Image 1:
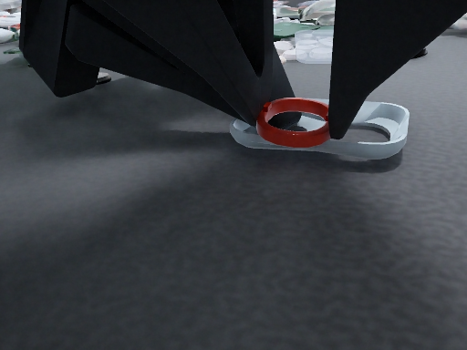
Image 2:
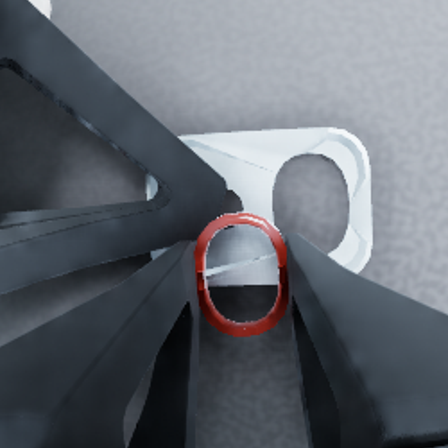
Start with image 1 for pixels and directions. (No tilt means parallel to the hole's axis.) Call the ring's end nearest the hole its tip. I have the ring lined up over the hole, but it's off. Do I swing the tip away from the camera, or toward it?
Toward the camera.

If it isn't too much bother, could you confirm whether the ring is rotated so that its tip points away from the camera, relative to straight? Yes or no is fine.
Yes

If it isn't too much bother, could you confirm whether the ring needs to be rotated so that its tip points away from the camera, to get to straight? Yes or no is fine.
No

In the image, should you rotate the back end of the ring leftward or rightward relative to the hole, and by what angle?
Leftward, 5°

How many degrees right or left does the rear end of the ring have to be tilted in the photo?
5° left.

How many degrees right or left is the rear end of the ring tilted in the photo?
5° right.

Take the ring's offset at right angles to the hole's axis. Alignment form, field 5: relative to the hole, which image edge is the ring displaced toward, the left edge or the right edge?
Left edge

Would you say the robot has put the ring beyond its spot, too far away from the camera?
No

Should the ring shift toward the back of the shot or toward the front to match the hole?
Toward the back
